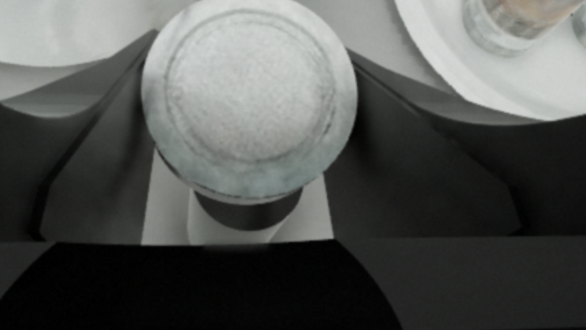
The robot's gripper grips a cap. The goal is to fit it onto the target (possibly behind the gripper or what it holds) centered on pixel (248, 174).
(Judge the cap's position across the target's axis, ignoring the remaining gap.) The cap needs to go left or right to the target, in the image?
Right
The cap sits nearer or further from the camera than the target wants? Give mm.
Nearer, 13 mm.
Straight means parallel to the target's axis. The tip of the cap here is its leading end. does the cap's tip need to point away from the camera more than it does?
no
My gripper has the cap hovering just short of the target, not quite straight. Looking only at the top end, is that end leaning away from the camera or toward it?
Toward the camera.
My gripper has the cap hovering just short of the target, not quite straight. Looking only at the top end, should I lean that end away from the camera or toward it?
Away from the camera.
